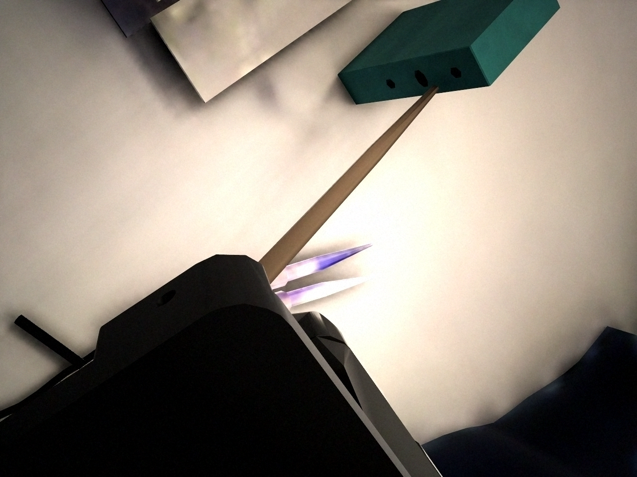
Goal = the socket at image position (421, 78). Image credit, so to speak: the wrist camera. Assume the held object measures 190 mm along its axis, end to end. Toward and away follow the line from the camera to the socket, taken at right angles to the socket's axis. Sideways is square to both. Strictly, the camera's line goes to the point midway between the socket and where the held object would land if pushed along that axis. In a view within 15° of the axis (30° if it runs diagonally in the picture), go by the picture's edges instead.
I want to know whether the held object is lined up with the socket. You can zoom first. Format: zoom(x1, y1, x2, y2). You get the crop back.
zoom(340, 40, 470, 170)
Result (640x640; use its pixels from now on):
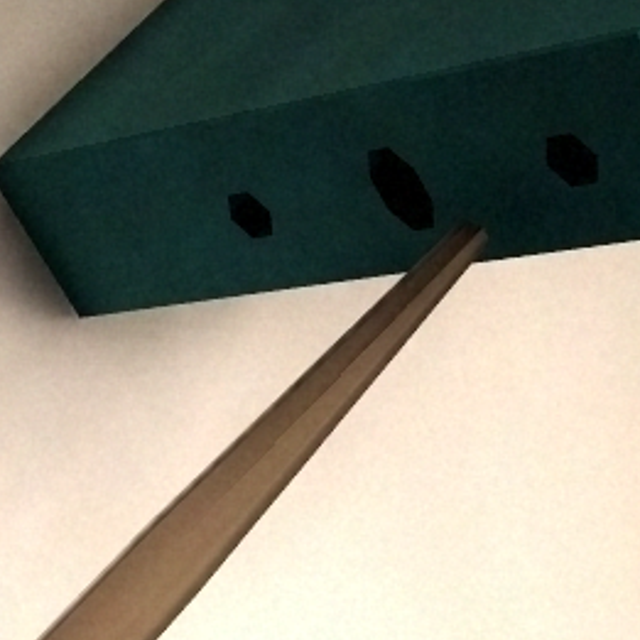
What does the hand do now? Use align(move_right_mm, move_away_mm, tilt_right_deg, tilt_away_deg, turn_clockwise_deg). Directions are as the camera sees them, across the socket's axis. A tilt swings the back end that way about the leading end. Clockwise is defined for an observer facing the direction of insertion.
align(-5.8, 6.4, 0, 1, 0)
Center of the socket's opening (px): x=400, y=189
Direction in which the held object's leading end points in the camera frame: [0.62, -0.69, 0.37]
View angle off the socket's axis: 53 deg
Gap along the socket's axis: 3 mm
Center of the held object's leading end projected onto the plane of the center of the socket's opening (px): x=499, y=205
